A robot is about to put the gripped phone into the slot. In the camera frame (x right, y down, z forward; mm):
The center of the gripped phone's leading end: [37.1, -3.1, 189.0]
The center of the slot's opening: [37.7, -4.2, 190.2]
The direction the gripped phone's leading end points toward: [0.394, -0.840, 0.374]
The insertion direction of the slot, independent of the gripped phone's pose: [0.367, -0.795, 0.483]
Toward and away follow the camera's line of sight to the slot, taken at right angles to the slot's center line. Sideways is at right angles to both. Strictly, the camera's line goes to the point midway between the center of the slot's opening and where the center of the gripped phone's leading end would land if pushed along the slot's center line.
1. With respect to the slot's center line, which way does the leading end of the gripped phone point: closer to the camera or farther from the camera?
closer
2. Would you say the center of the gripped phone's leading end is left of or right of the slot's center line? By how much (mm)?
0.0 mm
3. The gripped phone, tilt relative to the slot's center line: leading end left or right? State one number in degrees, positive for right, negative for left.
2
